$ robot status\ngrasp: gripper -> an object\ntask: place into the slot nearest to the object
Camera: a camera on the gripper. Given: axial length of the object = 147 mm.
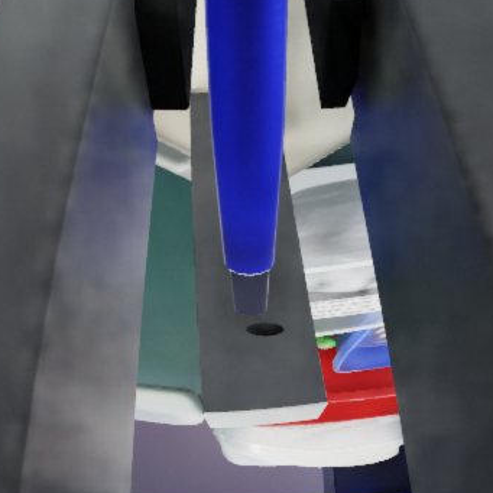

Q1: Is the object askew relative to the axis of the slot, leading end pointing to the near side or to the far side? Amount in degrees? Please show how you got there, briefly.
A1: If it were straight, the object would be seen about 18° from end-on
It's seen about 32° from end-on
Its rear end leans 32 - 18 = 14° to the far side, so its leading end points to the near side
Final answer: near side, 14 degrees
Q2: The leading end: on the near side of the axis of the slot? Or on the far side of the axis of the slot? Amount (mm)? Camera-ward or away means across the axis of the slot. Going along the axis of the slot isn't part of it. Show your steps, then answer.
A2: Leading end at x=250, y=314, slot at x=265, y=329
Gap along the axis ≈ 10.7 mm
Pushed straight in, it lands at x=250, y=327
Its miss has a component of 1.7 px to the far side
Scale that way ≈ 3.63 px/mm
Offset = 1.7 / 3.63 = 0.5 mm
Final answer: far side, 0.5 mm
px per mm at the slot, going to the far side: 3.6
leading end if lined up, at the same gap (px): x=265, y=316
